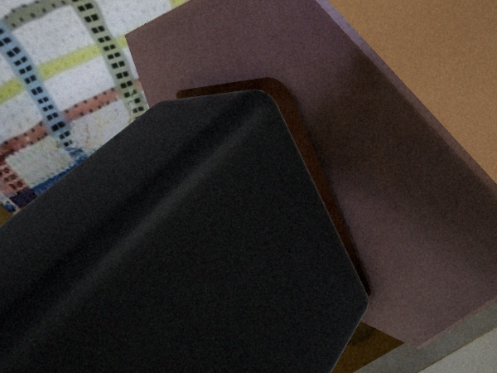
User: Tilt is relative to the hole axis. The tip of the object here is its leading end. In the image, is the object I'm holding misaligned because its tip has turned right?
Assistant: No

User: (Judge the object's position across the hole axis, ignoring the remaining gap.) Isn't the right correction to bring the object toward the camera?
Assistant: No

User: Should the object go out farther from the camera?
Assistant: Yes
